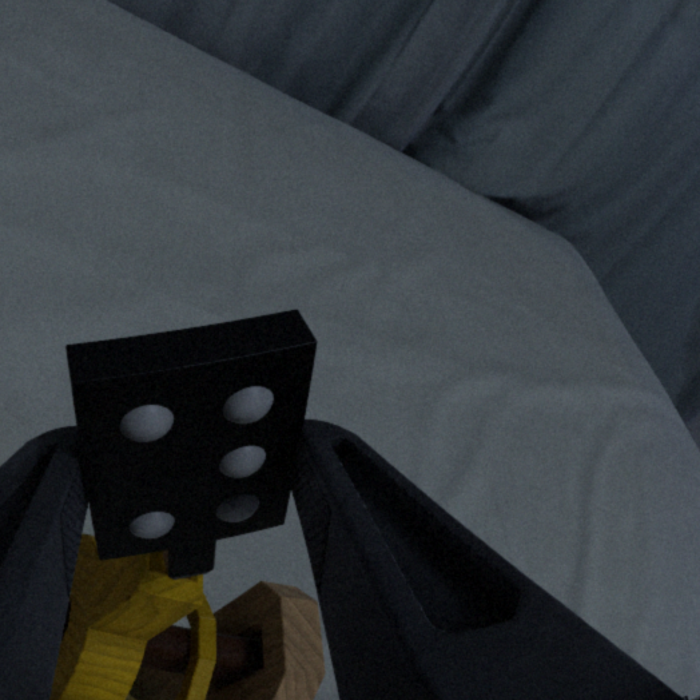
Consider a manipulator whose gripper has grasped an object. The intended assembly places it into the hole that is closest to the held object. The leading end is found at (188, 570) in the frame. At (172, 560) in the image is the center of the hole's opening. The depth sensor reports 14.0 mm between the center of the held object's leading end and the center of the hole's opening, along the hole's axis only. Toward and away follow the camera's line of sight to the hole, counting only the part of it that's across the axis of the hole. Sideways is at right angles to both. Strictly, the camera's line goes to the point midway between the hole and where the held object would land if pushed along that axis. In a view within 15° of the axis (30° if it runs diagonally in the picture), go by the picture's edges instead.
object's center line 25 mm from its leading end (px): (189, 495)
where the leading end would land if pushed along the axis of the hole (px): (153, 596)
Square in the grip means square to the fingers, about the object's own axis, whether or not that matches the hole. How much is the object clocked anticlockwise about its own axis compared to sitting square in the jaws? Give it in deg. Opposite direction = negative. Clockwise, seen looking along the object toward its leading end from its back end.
13.3
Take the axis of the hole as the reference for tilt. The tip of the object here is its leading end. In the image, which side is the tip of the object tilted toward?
Right
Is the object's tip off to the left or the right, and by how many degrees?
The right, 21.3°
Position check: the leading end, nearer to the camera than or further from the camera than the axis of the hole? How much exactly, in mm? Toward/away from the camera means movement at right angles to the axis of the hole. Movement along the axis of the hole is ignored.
9.7 mm nearer
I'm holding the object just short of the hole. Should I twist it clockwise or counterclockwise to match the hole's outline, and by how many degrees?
Clockwise, 14.1 degrees.
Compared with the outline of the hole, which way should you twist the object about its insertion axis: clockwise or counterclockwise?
Twist it clockwise.
